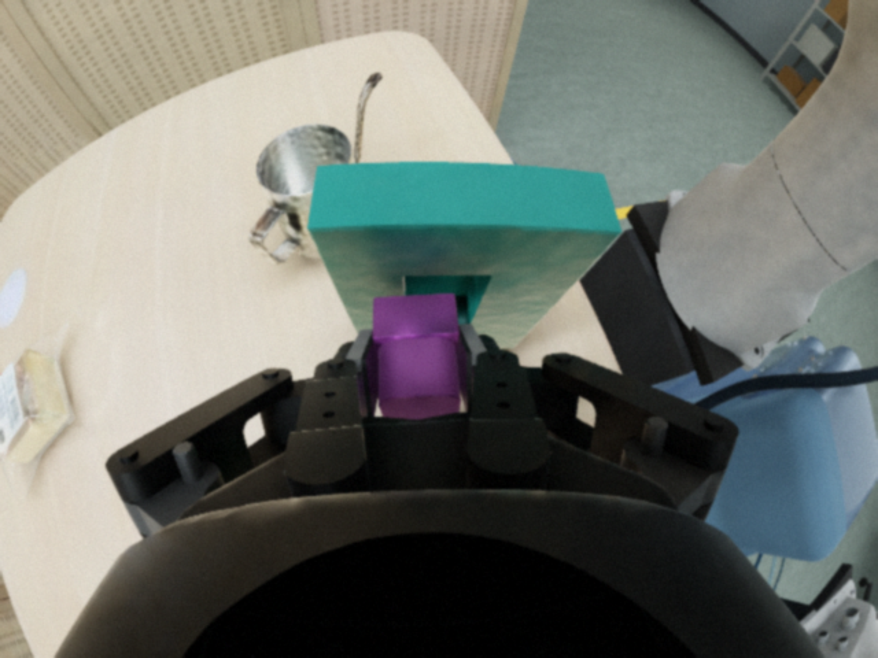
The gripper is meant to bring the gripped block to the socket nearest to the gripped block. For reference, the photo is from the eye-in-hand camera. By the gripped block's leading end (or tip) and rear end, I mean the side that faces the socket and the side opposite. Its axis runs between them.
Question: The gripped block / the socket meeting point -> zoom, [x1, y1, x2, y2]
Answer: [310, 220, 560, 470]
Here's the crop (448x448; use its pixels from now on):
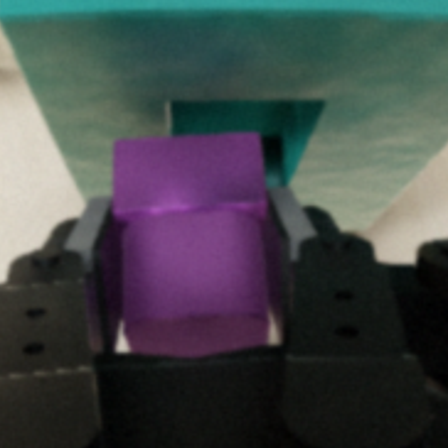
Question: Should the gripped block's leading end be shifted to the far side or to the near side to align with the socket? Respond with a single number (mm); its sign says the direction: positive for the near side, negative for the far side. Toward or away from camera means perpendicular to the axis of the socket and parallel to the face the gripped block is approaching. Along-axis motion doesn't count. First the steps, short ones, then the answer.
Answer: Leading end at [191, 211], socket at [236, 155]
Gap along the axis ≈ 17.5 mm
Pushed straight in, it lands at [190, 145]
Its miss has a component of 11.5 px to the near side
Scale that way ≈ 1.39 px/mm
Offset = 11.5 / 1.39 = 8.3 mm
Answer: -8.3
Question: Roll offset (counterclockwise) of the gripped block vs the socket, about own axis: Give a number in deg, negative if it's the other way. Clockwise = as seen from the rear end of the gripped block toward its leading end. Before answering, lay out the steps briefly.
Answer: Across its leading end, its midline runs from [129, 215] to [253, 208]
Matched to the socket, that would run from [129, 214] to [253, 209]
So it's rolled about 2° counterclockwise
Answer: +2
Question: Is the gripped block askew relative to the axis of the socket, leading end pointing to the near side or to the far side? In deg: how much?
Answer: far side, 14°
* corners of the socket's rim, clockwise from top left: [166, 101], [327, 99], [285, 192], [172, 194]
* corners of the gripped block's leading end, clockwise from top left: [113, 138], [260, 131], [248, 264], [142, 270]
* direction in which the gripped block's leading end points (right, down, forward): [-0.07, -0.85, 0.52]
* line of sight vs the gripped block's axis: 60°
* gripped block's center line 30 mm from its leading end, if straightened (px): [195, 333]
